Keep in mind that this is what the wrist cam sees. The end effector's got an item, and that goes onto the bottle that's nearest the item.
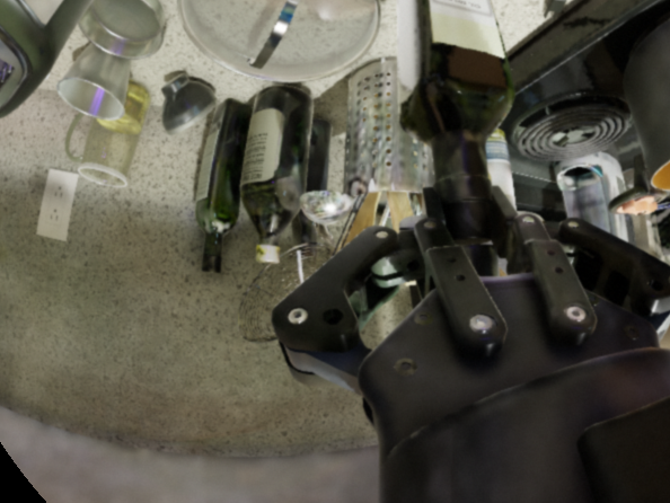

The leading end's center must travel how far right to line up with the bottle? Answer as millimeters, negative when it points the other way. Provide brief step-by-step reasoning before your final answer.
Leading end at [466, 248], bottle at [466, 242]
Gap along the axis ≈ 3.3 mm
Pushed straight on, it lands at [465, 241]
Its miss has a component of 0.4 px left
Scale that way ≈ 2.07 px/mm
Offset = 0.4 / 2.07 = 0.2 mm
=> 0.2
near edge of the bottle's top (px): [466, 238]
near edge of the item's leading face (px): [466, 244]
